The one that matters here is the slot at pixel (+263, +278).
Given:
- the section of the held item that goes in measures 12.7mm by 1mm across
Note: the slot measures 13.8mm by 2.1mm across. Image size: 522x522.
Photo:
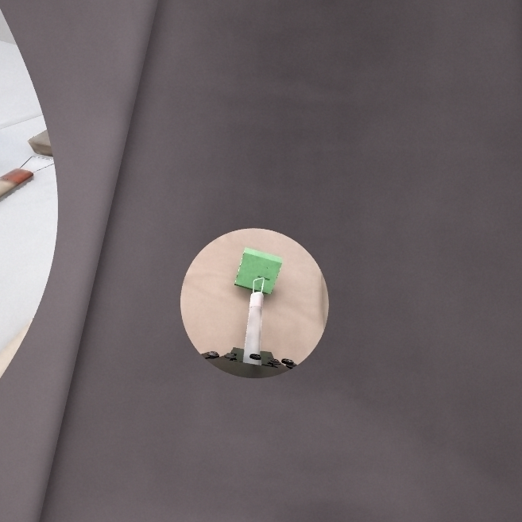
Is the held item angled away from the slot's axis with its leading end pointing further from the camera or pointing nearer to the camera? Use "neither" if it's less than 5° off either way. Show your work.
If it were straight, the held item would be seen about 27° from end-on
It's seen about 36° from end-on
Its back end leans 36 - 27 = 9° further from the camera, so its leading end points nearer to the camera
Answer: nearer
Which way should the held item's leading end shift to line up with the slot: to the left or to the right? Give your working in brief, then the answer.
Leading end at (258, 278), slot at (263, 278)
Gap along the axis ≈ 1.3 mm
Pushed straight in, it lands at (259, 278)
Its miss has a component of 4.7 px to the left
Scale that way ≈ 0.92 px/mm
Offset = 4.7 / 0.92 = 5.1 mm
Answer: right
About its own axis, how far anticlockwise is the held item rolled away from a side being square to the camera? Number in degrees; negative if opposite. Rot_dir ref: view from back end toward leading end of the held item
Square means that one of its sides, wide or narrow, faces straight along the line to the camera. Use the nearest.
24
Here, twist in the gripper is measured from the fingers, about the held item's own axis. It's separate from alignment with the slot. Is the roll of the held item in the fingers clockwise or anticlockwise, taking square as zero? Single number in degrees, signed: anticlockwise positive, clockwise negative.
25
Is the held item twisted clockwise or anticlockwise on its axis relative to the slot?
anticlockwise
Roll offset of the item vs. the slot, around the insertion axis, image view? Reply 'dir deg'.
ccw 36
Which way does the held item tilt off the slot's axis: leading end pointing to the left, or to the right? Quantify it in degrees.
1° right
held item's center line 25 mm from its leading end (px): (257, 293)
